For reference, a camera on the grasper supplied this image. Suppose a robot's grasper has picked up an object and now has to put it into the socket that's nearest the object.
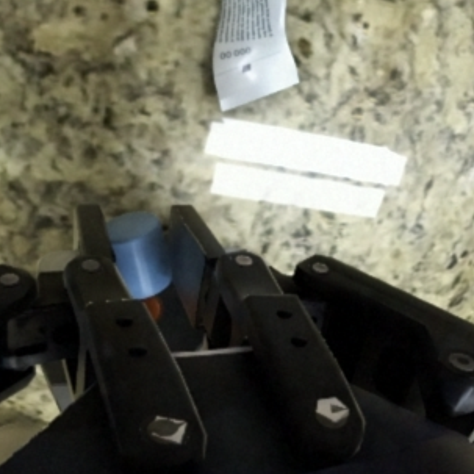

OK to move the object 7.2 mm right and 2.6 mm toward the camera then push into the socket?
Not yet. That move goes the wrong way. Tilt the object's rear end 3.1 degrees toward the camera, pivoting on its leading end. Move the object 7.2 mm left and 2.6 mm toward the camera. Then slide it straight in.
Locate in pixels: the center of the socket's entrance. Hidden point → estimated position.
[126, 314]
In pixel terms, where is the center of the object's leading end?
[141, 281]
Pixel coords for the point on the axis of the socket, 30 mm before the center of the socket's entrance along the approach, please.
[104, 234]
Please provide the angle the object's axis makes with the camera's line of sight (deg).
60.1 degrees
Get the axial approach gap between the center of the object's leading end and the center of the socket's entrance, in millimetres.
9.0 mm
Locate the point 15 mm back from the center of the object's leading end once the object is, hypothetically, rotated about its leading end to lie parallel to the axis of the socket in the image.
[131, 240]
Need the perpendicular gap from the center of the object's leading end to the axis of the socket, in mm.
7.6 mm
